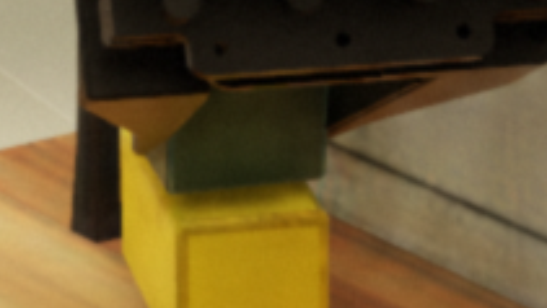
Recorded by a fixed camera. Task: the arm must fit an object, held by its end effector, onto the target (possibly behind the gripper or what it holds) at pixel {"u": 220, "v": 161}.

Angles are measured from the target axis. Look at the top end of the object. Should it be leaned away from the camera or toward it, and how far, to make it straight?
Away from the camera, 6 degrees

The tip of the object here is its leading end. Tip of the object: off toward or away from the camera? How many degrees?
Away, 6°

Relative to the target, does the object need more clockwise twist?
Yes.

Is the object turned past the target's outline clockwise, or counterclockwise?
counterclockwise

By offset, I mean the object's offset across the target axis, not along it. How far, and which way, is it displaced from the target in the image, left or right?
1 mm right

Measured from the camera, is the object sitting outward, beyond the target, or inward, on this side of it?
Inward
